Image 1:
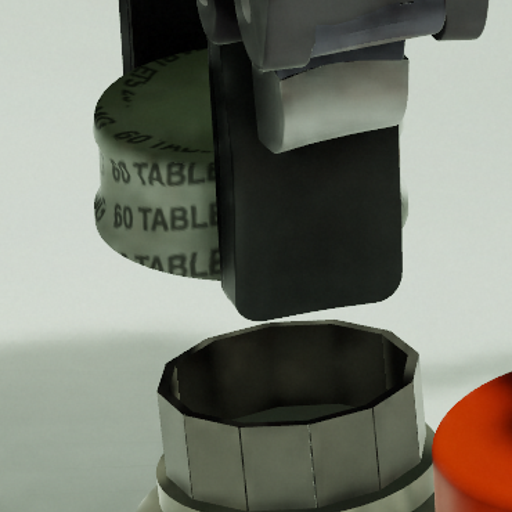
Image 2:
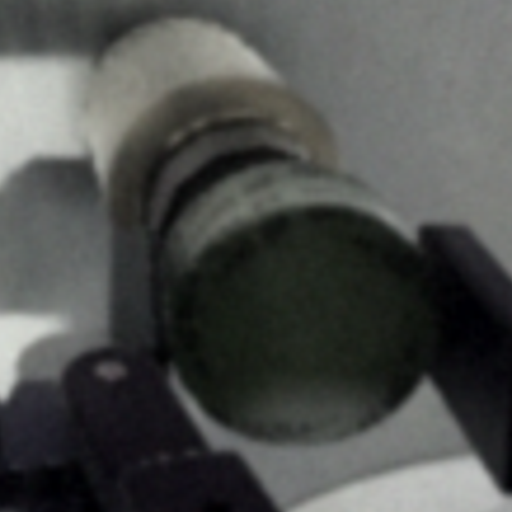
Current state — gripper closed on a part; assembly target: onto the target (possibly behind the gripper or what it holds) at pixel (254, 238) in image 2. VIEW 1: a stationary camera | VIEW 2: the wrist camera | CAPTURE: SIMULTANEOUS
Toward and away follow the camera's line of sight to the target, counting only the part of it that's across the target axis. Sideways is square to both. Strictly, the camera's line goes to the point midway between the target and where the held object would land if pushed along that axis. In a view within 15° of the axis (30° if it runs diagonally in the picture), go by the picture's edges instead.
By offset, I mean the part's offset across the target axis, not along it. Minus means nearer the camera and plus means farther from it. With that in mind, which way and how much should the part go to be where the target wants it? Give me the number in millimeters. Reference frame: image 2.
+2.2 mm
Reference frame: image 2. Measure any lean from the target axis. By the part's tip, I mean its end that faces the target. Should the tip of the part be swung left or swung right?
It should be swung left.
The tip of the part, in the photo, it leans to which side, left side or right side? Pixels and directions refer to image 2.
right
